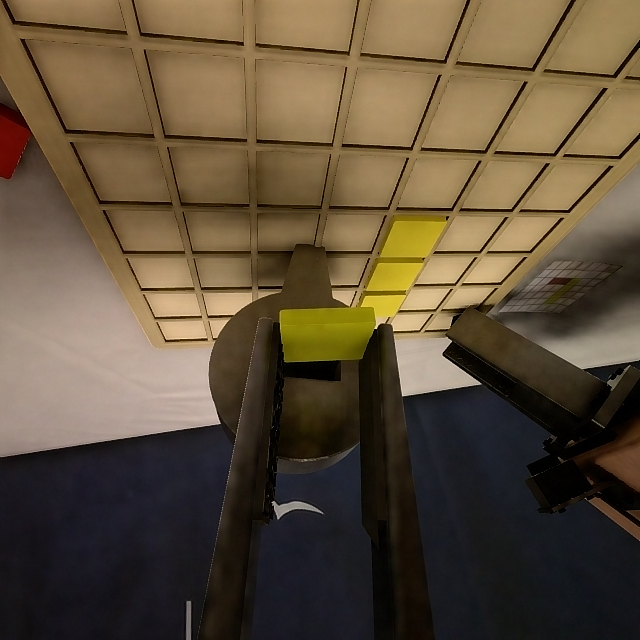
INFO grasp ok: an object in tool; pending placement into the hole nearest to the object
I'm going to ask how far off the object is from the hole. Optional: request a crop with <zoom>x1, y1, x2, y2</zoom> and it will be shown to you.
<zoom>250, 280, 440, 470</zoom>
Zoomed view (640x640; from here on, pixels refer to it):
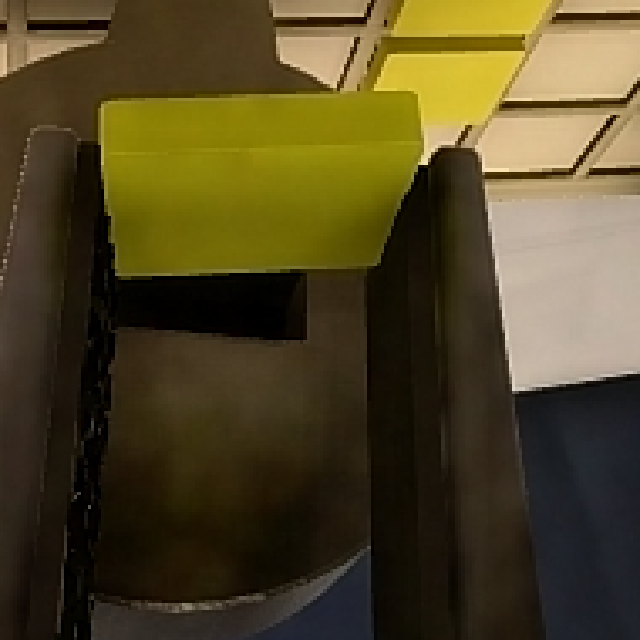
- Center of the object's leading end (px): x=246, y=249
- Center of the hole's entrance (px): x=176, y=288
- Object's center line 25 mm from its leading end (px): x=263, y=121
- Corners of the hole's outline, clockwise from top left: x=50, y=235, x=306, y=260, x=305, y=342, x=39, y=318
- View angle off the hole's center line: 24°
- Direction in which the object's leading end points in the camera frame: [-0.05, 0.47, 0.88]
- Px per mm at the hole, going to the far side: 8.0
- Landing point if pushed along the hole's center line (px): x=209, y=355
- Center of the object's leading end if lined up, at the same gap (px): x=206, y=171
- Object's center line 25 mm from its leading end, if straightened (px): x=293, y=113

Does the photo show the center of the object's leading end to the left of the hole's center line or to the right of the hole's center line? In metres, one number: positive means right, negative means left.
0.0057

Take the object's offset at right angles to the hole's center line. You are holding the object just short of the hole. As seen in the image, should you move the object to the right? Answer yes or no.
No

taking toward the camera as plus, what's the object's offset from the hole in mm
+6.8 mm

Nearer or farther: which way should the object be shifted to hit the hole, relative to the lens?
Farther

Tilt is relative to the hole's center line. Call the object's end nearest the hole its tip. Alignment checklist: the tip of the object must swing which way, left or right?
left

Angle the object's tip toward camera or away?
toward

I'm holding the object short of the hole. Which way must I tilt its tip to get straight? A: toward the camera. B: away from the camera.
A

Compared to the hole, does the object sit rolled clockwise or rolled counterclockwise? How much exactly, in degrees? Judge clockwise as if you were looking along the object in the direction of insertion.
Counterclockwise, 6°

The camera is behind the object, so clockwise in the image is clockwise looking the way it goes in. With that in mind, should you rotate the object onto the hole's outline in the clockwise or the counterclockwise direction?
Rotate it in the clockwise direction.
